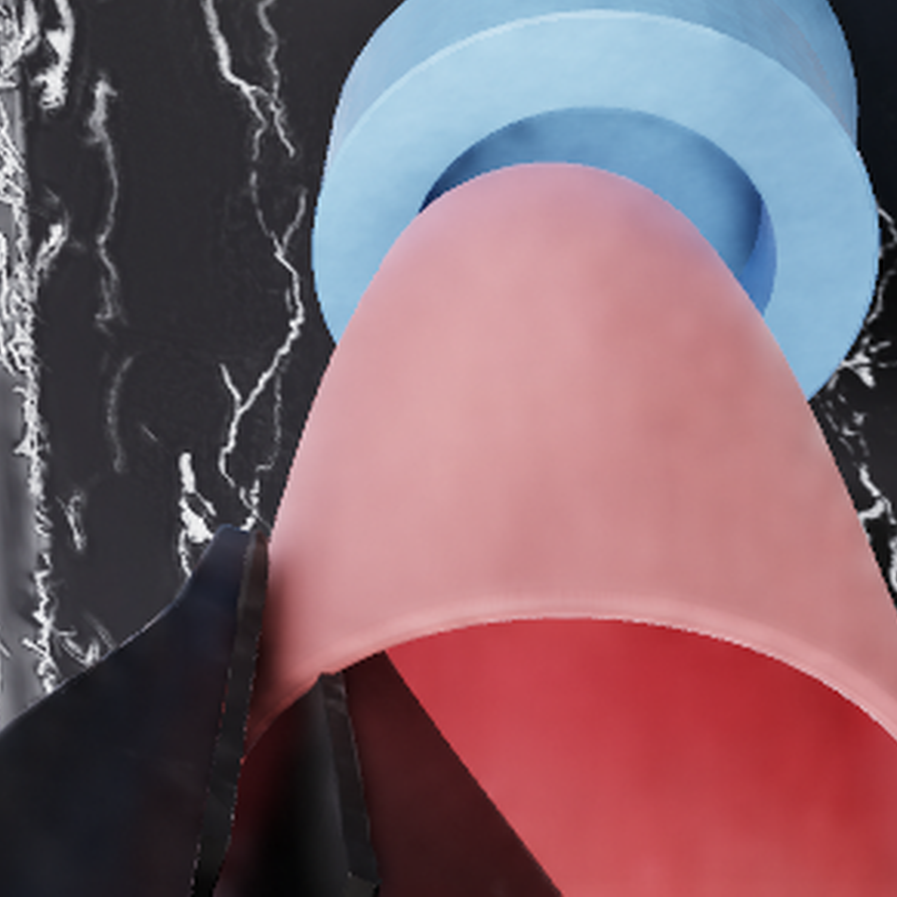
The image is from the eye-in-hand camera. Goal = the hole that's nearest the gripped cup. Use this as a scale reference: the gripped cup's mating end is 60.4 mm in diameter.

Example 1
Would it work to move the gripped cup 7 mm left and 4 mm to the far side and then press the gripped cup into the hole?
No. That move goes the wrong way. Move the gripped cup 7 mm right and 4 mm to the far side. Then slide it straight in.
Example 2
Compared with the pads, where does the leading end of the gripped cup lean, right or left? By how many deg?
0°
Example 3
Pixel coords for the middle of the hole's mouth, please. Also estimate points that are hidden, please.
x=590, y=267
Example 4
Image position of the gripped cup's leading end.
x=548, y=294
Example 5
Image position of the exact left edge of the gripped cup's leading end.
x=392, y=303
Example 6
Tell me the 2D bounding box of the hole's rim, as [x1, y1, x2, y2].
[409, 106, 776, 412]
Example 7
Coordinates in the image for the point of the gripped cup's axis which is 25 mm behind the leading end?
x=552, y=390
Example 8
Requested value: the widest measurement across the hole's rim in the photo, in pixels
368
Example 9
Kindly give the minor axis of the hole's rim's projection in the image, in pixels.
305
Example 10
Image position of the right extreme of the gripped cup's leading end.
x=708, y=286
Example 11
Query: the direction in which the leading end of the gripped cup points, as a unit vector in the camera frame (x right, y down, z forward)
[0.10, -0.46, 0.88]
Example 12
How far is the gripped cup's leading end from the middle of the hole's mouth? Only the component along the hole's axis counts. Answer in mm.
13 mm
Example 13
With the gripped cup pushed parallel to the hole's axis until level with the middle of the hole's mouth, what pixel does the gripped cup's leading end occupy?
x=546, y=252
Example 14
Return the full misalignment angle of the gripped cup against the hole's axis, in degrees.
0
